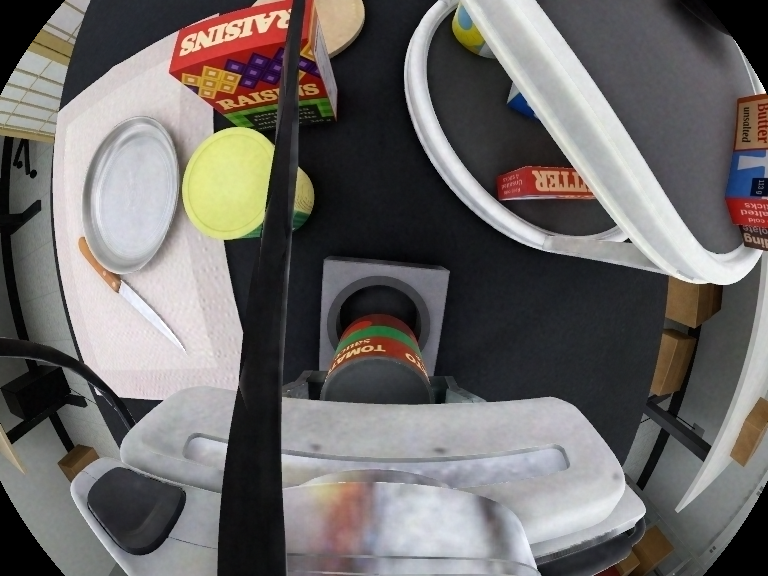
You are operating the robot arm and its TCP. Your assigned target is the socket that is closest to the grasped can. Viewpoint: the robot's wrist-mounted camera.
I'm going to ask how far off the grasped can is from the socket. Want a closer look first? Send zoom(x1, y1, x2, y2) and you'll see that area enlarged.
zoom(240, 270, 480, 510)
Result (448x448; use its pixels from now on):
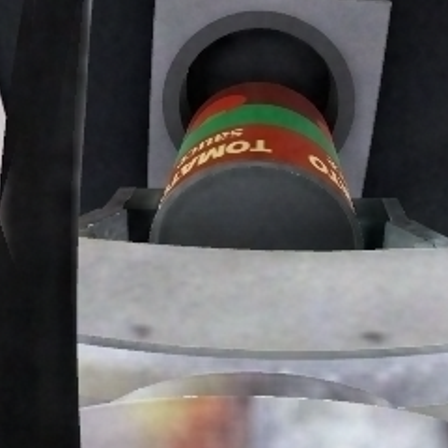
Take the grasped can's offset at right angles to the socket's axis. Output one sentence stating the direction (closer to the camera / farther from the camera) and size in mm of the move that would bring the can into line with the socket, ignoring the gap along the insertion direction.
Move it 20 mm closer to the camera.
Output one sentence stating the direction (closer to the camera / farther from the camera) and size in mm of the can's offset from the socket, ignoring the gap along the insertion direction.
The can is 20 mm farther from the camera.
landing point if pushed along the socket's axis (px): (258,151)
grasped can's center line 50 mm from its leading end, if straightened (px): (260,210)
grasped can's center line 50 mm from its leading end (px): (256,209)
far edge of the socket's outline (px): (261,178)
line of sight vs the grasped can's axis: 23°
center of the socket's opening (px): (259,107)
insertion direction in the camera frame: [-0.03, -0.20, 0.98]
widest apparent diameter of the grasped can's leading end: 148 px
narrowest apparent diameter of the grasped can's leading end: 134 px
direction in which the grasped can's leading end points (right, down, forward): [-0.01, -0.19, 0.98]
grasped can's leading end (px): (258,152)
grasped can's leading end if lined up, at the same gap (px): (259,107)
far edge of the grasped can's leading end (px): (261,216)
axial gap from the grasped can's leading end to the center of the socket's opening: 1 mm
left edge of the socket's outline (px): (179,109)
